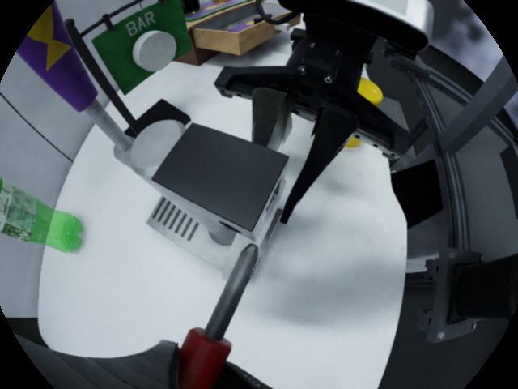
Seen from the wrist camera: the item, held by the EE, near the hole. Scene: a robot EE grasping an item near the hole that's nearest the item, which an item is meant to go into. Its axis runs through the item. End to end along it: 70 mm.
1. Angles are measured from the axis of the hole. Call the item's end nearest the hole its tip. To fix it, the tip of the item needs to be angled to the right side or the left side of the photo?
It needs to be angled to the right side.

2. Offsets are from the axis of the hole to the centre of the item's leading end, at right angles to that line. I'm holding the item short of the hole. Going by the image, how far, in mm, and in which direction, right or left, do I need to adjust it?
9.8 mm, left

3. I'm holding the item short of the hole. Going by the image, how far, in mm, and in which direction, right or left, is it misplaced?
9.8 mm, right

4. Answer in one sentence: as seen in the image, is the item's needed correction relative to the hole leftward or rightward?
Its needed correction is leftward.

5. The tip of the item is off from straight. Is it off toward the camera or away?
away

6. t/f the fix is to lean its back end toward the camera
false
